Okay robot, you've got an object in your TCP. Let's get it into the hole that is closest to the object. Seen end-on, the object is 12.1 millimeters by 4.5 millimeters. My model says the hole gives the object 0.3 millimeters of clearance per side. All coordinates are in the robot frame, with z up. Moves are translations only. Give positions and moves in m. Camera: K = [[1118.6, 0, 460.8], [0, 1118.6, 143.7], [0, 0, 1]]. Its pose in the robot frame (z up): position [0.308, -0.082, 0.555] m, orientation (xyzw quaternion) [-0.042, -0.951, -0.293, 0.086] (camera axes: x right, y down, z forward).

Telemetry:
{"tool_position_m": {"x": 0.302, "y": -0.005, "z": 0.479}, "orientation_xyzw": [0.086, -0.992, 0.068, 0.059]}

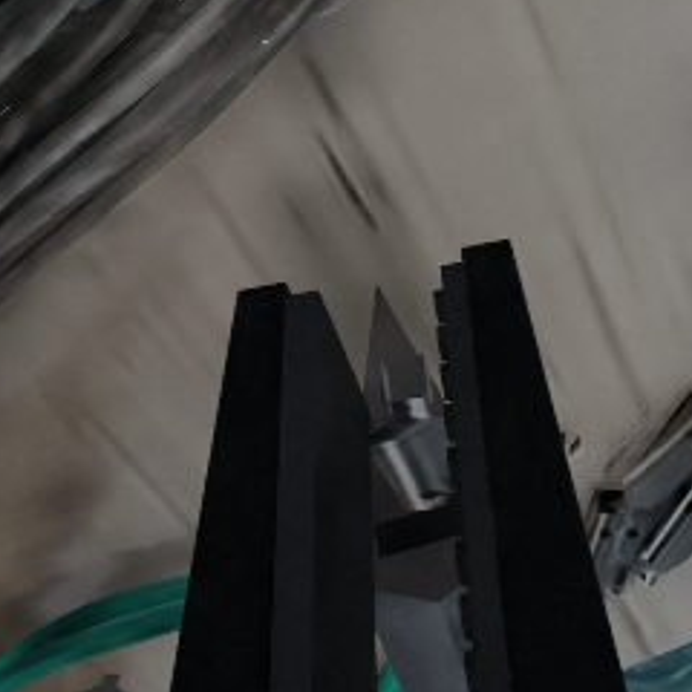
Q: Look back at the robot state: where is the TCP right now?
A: {"x": 0.302, "y": -0.005, "z": 0.479}
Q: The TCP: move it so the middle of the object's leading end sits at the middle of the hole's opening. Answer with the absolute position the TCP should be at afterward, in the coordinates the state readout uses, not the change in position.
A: {"x": 0.306, "y": 0.008, "z": 0.475}
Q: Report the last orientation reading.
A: [0.086, -0.992, 0.068, 0.059]
